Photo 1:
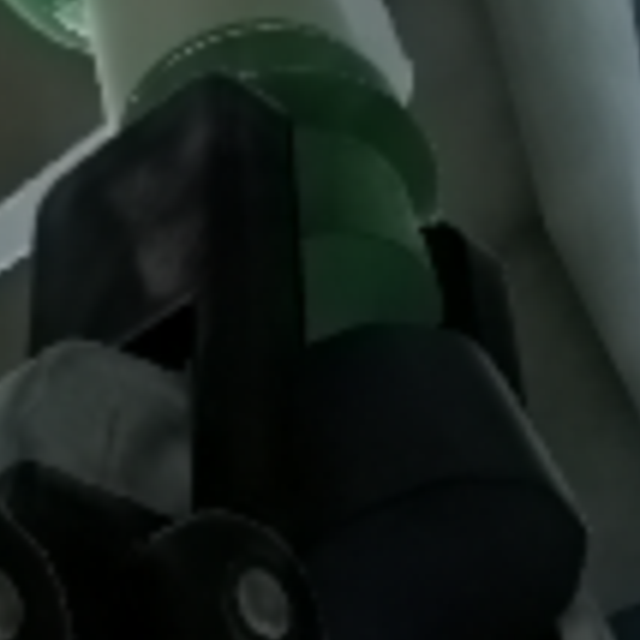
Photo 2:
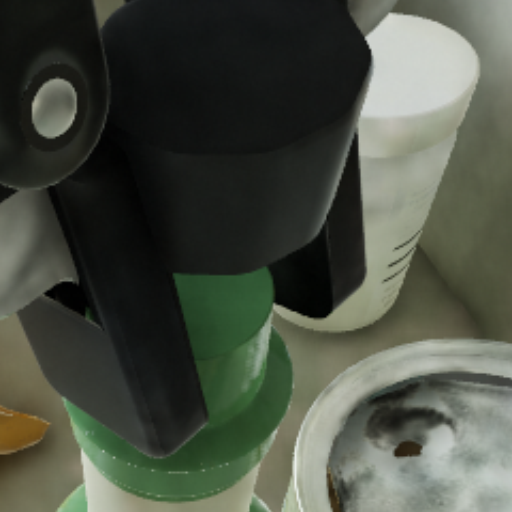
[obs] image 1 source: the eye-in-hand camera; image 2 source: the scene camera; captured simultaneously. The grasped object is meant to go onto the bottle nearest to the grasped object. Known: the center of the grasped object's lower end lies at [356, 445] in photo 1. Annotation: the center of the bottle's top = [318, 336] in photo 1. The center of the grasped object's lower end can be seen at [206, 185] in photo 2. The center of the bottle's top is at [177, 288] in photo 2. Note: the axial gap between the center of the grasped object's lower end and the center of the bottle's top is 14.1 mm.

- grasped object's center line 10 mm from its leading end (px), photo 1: [402, 549]
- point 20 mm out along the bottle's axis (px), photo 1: [381, 528]
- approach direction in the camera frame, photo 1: [-0.22, -0.67, 0.71]
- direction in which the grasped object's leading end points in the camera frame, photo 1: [-0.28, -0.65, 0.71]
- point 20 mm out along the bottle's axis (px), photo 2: [185, 140]
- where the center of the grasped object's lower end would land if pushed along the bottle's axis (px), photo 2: [198, 284]
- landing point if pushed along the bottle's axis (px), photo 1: [313, 314]

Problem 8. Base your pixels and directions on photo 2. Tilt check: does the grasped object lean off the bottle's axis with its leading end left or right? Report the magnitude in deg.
left, 1°

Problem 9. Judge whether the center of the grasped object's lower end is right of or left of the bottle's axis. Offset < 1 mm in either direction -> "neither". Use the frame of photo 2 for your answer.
right

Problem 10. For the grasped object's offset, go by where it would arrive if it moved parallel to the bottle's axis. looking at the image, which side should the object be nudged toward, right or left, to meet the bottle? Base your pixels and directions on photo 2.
left

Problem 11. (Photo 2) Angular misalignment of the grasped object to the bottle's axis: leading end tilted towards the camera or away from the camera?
away
